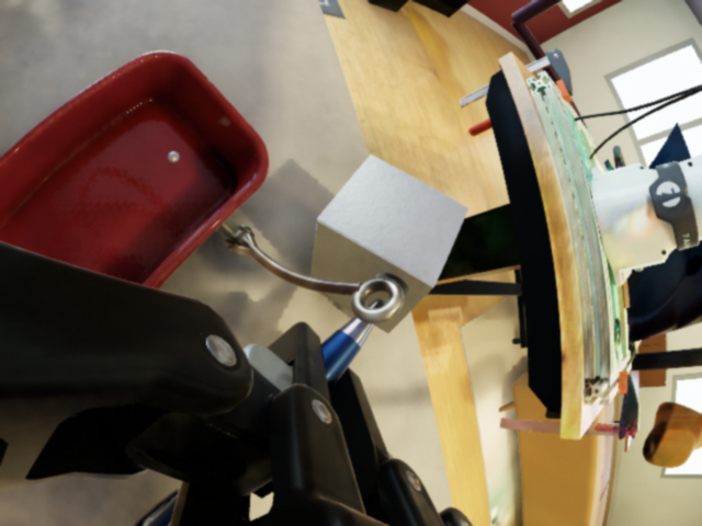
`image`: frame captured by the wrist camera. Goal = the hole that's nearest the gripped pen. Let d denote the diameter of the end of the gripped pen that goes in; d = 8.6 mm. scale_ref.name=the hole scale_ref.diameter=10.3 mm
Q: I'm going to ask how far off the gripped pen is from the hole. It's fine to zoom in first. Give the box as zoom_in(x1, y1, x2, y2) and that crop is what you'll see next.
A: zoom_in(290, 230, 440, 380)
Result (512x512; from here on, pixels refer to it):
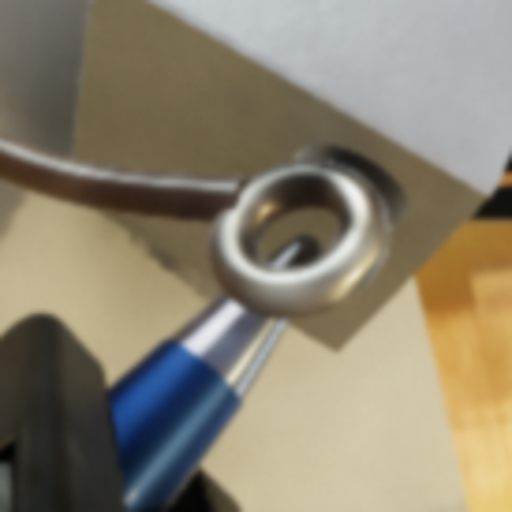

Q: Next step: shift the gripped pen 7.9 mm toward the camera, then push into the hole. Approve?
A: Not yet. Tilt the gripped pen's back end 10° right and 3° toward the camera, pivoting on its leading end. Then make that move, and guide it straight in.
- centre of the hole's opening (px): (350, 186)
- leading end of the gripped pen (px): (313, 243)
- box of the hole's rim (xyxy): [294, 144, 408, 225]
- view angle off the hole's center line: 61°
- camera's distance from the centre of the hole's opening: 9.0 cm
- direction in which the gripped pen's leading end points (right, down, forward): [0.63, -0.67, 0.39]
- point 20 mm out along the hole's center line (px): (232, 392)
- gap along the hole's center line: 2.4 mm
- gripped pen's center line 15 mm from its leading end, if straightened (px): (229, 387)
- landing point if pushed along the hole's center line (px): (325, 221)
